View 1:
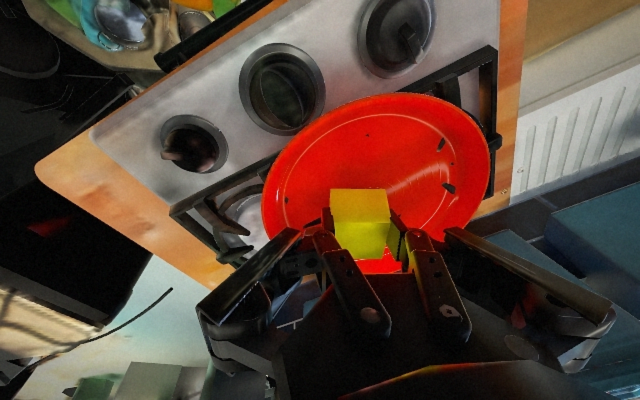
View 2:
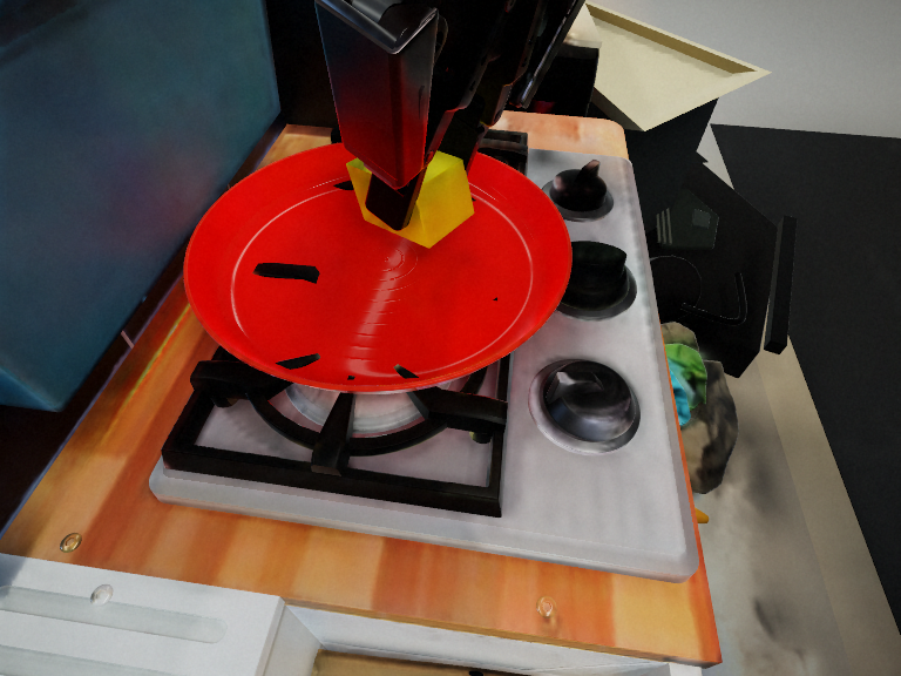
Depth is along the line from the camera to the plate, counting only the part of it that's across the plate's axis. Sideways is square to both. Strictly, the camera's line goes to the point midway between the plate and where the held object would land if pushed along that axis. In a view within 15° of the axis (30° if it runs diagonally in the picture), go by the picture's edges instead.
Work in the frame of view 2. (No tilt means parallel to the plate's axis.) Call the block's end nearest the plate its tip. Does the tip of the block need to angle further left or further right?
Further right
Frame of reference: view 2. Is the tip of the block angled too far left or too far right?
Too far left
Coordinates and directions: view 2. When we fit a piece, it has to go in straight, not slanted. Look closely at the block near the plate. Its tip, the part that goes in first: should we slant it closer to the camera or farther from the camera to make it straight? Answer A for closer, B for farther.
B
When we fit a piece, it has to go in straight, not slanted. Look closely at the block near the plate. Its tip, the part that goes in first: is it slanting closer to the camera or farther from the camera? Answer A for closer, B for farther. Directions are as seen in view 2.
A
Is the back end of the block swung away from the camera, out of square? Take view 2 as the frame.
Yes
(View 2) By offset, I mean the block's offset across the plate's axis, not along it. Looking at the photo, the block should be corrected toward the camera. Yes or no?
Yes
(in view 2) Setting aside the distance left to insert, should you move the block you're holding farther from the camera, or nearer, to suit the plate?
Nearer
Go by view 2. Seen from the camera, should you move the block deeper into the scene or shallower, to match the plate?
Shallower
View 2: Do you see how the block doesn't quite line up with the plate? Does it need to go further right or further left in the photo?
It needs to go further left.
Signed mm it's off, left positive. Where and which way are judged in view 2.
-19 mm
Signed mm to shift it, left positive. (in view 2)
19 mm
